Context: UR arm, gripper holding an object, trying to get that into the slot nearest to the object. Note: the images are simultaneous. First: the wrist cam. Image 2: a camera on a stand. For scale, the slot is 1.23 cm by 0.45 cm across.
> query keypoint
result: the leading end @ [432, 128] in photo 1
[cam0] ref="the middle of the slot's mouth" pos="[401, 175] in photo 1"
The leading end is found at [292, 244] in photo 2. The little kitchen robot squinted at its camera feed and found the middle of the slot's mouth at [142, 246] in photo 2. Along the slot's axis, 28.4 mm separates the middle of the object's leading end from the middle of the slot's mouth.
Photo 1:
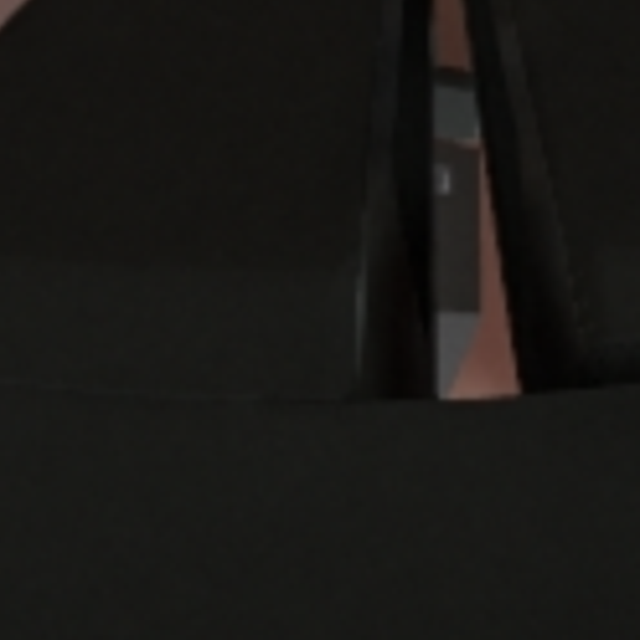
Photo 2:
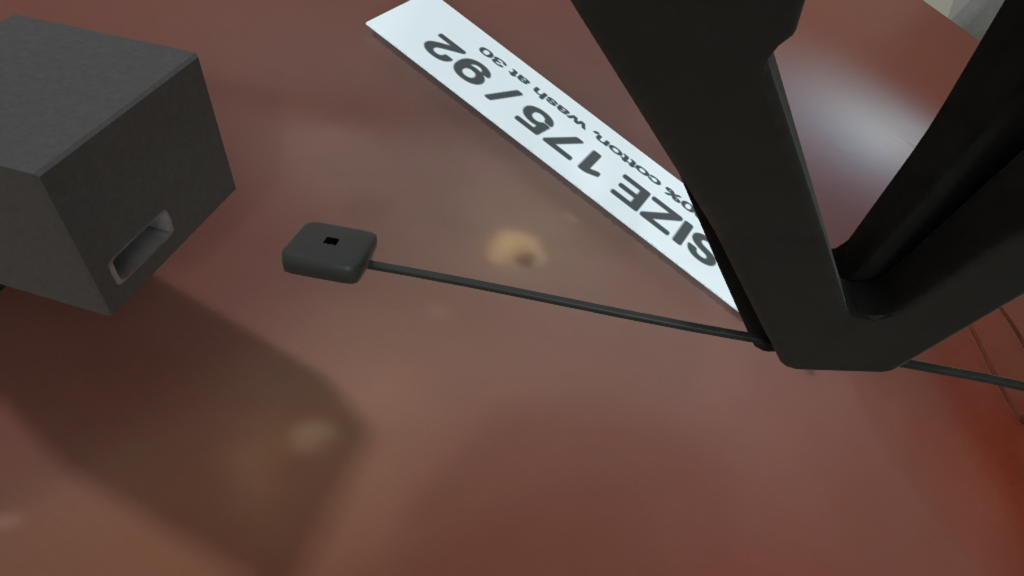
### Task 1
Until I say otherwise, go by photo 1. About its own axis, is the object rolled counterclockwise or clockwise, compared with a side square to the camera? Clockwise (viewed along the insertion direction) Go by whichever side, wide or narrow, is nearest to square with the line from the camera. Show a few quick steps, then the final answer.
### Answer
Across its leading end, its midline runs from [384, 117] to [480, 138]
Square to the camera, that would run from [382, 127] to [481, 128]
So it's rolled about 16° clockwise
Answer: Clockwise
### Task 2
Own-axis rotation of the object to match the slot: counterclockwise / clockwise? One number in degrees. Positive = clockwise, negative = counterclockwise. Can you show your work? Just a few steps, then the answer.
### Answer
Across its leading end, its midline runs from [384, 117] to [480, 138]
Matched to the slot, that would run from [382, 127] to [481, 128]
So it's rolled about 15° clockwise
Answer: -15
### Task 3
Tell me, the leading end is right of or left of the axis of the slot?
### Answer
Right
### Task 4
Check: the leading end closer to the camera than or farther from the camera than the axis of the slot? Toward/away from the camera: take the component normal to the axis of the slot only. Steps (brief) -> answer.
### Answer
Photo 1: leading end at [432, 128], slot at [401, 175]
Photo 2: leading end at [292, 244], slot at [142, 246]
Let g be the gap along the axis, d the offset away from photo 1's camera, and s the offset to the right in photo 1
s ≈ 2.1 mm
In photo 1 it looks 6.3 mm out along the axis: 0.51 g + 0.86 d - 0.01 s = 6.3
In photo 2 it looks 17.7 mm out along the axis: 0.79 g + 0.4 d - 0.46 s = 17.7
Solving: g = 28.4 mm, d = -9.5 mm
Answer: Closer
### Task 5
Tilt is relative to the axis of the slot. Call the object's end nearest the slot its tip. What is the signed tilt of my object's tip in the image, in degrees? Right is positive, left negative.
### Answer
8°
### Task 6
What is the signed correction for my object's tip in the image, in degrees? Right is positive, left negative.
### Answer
-8°
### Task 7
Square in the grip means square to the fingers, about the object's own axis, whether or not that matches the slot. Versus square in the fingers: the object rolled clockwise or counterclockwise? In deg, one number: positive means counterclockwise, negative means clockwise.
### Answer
-18
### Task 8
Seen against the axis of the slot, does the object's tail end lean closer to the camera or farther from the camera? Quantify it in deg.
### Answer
2 degrees farther
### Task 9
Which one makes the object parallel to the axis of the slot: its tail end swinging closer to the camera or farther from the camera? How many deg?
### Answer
2 degrees closer
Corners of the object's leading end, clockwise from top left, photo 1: [389, 107], [484, 127], [476, 149], [380, 128]
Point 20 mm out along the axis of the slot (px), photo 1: [420, 98]
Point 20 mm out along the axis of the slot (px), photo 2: [255, 277]
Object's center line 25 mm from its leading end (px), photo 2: [467, 278]
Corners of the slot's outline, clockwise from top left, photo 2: [111, 261], [163, 211], [171, 233], [121, 282]
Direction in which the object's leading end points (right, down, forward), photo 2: [-0.98, -0.19, 0.05]
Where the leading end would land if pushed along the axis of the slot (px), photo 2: [119, 199]
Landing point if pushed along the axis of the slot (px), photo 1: [402, 236]
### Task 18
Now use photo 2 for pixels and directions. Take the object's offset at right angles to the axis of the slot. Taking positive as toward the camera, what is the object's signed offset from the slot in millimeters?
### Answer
+7.6 mm
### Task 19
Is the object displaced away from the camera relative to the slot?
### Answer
No
